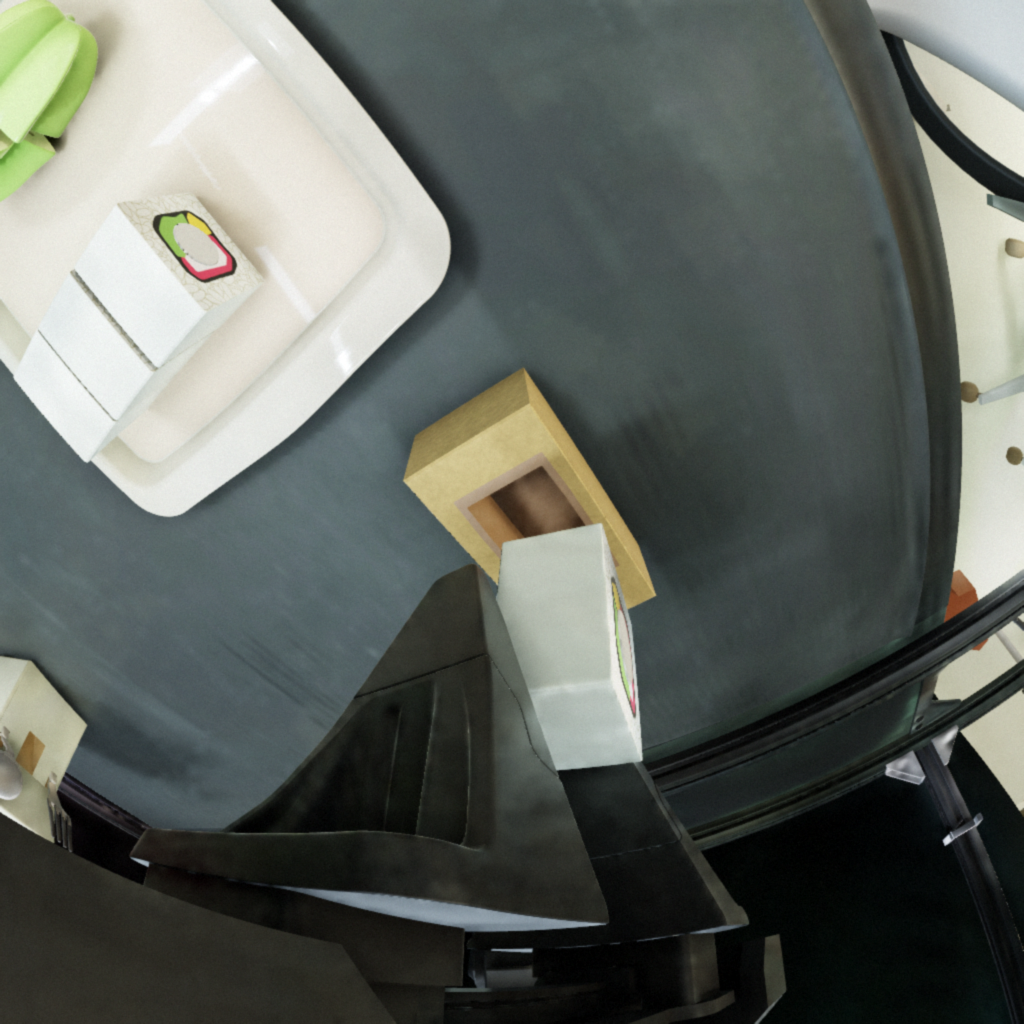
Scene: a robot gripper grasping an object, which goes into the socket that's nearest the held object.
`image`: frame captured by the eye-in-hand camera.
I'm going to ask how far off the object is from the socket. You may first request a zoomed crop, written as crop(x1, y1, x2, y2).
crop(330, 360, 810, 840)
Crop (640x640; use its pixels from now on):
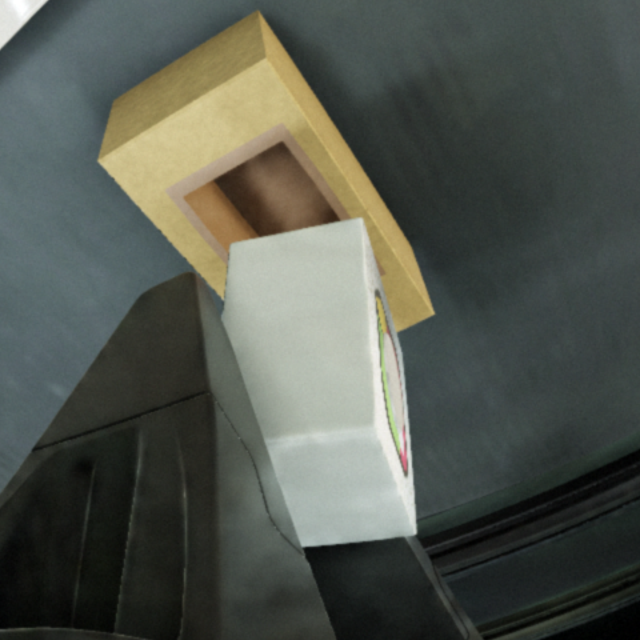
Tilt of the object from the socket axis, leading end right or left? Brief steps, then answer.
Leading end at [324, 302]
30 mm back along its center line: [326, 456]
If it were straight, that would be at [349, 443]
The difference has a component of 25.1 px left
At about 6.9 px/mm, that's 25.1 / 6.9 = 3.6 mm
Its rear end leans asin(3.6 / 30) = 7° that way, so its leading end points right
Answer: Right
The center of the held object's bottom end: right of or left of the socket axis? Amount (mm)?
Right, 6.0 mm
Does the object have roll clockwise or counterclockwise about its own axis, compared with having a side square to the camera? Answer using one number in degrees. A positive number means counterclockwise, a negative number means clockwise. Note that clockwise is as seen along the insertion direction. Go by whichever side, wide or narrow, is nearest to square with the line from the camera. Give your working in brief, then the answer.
Across its leading end, its midline runs from [265, 312] to [384, 291]
Square to the camera, that would run from [263, 303] to [385, 300]
So it's rolled about 13° counterclockwise
Answer: 13
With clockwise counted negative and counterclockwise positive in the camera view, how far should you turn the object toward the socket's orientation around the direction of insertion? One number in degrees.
+14°
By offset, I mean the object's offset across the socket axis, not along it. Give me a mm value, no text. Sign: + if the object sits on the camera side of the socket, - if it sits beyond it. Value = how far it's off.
10.1
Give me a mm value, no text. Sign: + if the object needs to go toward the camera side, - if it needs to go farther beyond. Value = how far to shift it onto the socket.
-10.1
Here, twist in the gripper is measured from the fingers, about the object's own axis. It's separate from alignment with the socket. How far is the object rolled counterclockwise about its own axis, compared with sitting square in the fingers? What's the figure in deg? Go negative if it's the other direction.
-15
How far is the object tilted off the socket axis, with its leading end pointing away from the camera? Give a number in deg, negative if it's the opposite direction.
-6
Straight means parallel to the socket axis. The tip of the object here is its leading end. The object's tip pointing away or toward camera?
toward
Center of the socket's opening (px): [282, 234]
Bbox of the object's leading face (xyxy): [229, 213, 402, 370]
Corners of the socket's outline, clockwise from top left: [180, 197], [284, 139], [373, 267], [280, 313]
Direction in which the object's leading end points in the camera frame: [0.06, -0.67, 0.74]
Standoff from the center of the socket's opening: 33.6 mm
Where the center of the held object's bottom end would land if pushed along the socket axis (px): [303, 193]
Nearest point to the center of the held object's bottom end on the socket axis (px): [297, 346]
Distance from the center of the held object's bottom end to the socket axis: 11.7 mm
